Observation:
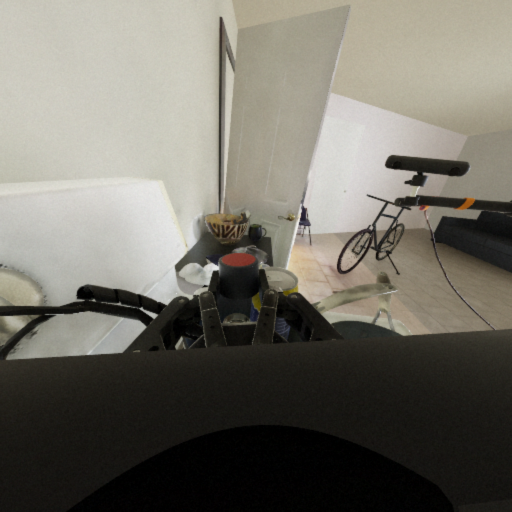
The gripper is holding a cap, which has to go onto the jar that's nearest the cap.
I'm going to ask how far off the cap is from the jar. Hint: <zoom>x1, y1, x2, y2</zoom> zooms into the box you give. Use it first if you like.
<zoom>160, 260, 270, 370</zoom>
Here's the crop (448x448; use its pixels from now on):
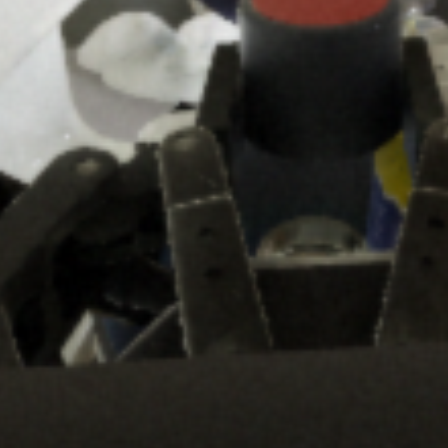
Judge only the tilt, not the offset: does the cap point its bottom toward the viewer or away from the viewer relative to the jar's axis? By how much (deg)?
toward, 3°
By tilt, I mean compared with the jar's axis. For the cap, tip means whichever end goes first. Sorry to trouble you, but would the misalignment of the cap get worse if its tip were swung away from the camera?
No
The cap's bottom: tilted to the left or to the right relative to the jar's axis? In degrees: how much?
right, 4°
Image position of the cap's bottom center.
(323, 114)
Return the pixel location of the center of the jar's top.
(314, 256)
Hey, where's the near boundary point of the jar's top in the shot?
(311, 302)
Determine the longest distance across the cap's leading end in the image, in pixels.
168 px
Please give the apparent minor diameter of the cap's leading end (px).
89 px
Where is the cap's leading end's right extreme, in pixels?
(406, 113)
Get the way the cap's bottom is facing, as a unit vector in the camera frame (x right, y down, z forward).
[-0.02, 0.93, 0.37]
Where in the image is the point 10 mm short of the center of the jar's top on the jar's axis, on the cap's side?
(315, 229)
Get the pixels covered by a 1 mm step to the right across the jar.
3.5
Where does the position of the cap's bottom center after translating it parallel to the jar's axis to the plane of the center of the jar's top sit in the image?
(314, 251)
